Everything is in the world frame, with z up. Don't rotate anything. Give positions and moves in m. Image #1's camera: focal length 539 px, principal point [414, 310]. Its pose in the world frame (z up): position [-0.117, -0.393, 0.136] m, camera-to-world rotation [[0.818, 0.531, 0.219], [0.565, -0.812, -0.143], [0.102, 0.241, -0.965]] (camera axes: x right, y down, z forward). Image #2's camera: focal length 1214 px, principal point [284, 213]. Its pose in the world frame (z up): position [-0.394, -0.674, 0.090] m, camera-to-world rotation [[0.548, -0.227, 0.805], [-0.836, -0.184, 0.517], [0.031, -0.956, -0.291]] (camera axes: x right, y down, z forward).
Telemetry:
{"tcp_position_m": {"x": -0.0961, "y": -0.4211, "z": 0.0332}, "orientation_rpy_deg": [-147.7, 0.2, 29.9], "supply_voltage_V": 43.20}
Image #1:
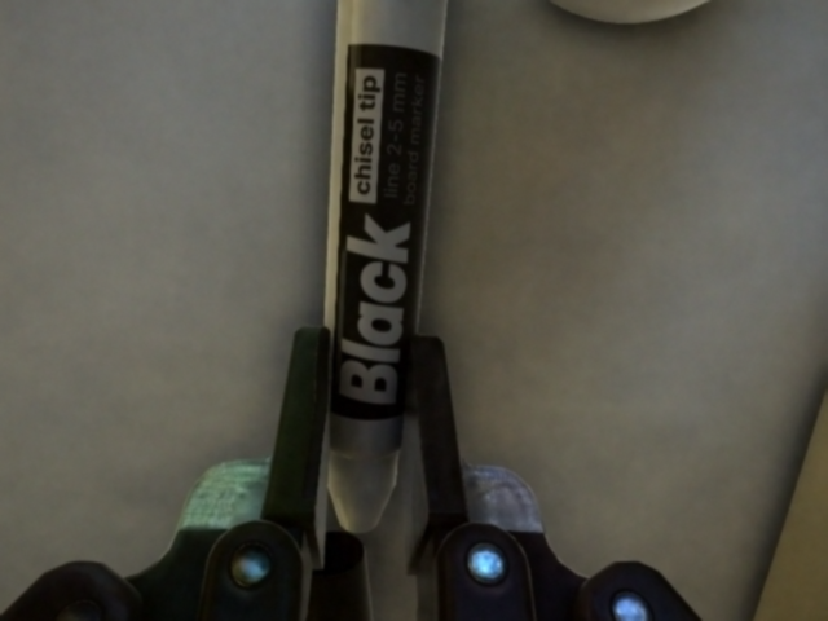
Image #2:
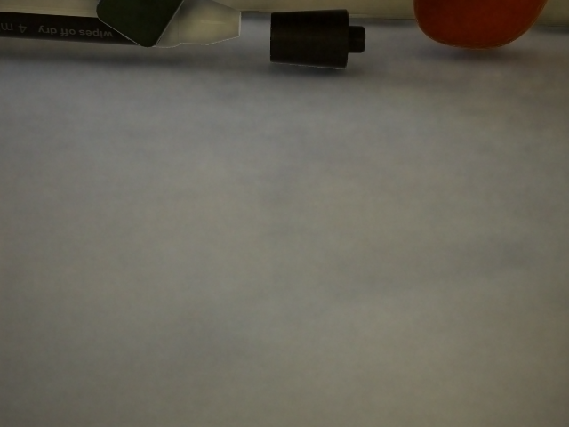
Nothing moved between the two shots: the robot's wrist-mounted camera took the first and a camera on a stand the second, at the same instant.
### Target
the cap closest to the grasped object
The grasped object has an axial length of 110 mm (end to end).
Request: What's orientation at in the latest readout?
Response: [-147.7, 0.2, 29.9]
